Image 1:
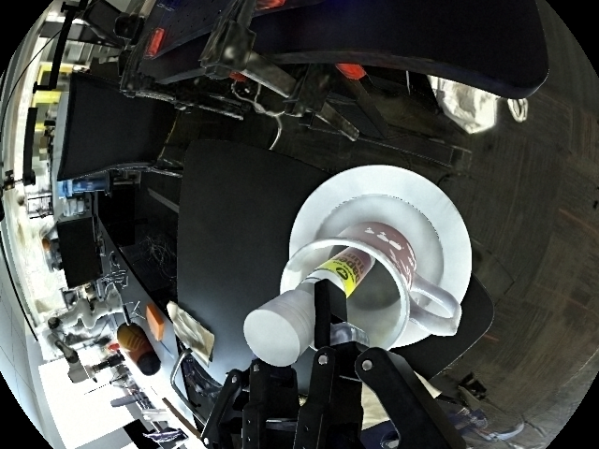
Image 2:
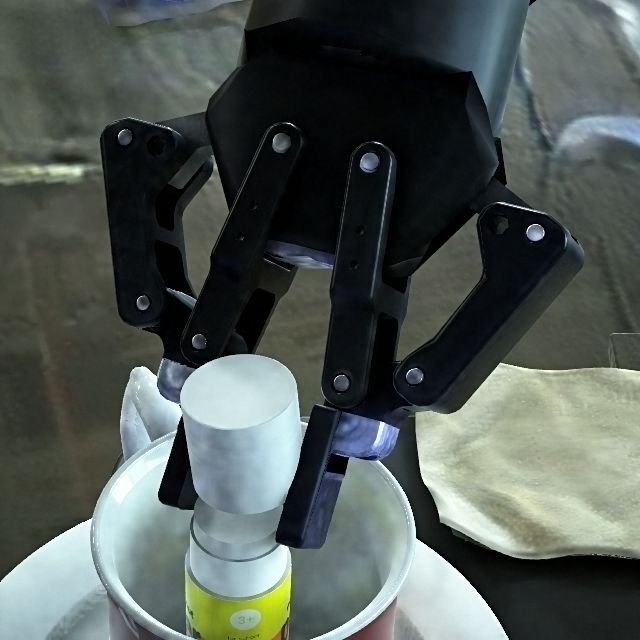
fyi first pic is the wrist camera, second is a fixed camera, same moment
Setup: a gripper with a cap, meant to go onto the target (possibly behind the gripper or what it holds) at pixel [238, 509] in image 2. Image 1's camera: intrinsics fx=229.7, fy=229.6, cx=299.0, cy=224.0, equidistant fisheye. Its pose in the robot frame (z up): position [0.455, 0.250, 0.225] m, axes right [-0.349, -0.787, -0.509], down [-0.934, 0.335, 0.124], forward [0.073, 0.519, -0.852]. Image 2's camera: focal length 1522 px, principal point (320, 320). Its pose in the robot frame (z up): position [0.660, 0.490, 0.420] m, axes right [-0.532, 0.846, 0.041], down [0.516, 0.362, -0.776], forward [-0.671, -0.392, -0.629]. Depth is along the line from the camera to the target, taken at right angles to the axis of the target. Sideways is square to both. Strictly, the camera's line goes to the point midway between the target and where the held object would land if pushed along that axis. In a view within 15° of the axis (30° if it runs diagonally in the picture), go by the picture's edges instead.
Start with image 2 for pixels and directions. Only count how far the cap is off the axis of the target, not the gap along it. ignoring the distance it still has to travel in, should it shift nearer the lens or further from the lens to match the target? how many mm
nearer the lens, 1.4 mm

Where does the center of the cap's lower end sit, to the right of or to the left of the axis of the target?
right

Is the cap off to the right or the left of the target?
It's off to the right.

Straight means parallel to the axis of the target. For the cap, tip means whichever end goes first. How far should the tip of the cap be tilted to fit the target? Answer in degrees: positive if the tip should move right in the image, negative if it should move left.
-6°

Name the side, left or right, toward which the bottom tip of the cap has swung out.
right
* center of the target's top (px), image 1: (310, 301)
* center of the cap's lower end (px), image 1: (299, 315)
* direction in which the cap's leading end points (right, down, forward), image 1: [0.44, -0.05, 0.90]
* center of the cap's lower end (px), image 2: (249, 474)
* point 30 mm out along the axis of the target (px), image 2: (239, 428)
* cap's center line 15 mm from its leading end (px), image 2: (243, 433)
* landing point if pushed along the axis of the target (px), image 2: (248, 505)
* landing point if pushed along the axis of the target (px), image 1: (309, 306)
